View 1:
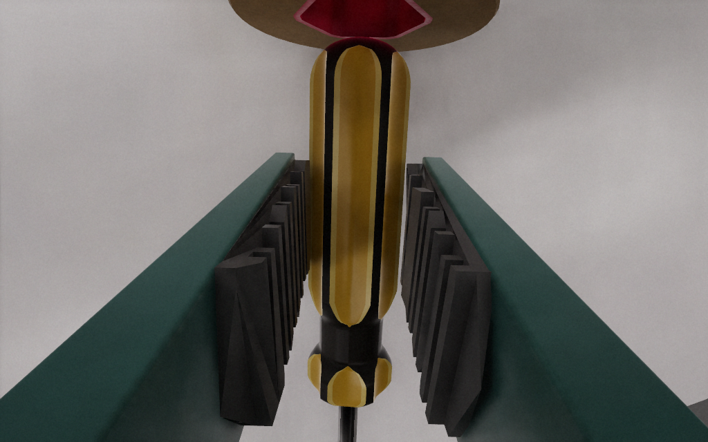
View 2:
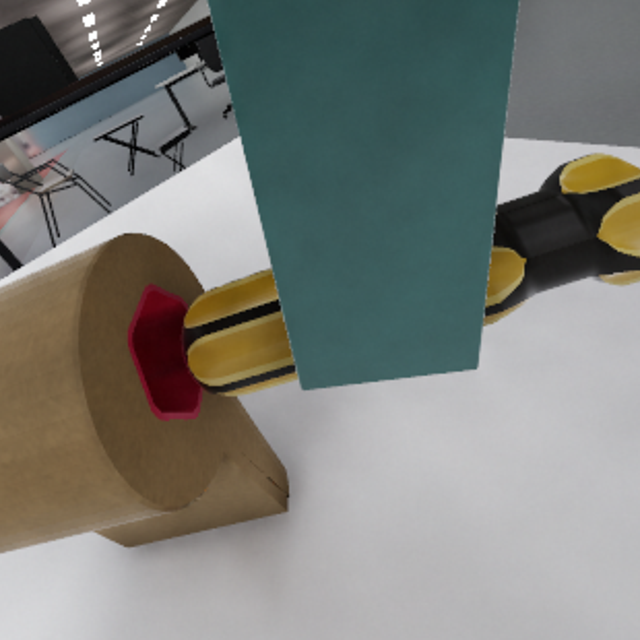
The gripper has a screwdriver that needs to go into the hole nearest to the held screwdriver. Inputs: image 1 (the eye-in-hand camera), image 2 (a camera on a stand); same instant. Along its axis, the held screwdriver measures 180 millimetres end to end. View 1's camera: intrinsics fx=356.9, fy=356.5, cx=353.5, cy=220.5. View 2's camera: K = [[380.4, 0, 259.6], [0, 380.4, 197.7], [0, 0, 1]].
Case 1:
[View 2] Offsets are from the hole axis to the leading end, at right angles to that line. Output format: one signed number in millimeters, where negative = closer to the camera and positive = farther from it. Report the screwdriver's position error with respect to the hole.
1.4

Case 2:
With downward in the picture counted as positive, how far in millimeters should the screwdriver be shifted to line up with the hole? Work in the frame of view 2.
-1.6 mm

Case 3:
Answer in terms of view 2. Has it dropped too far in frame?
Yes
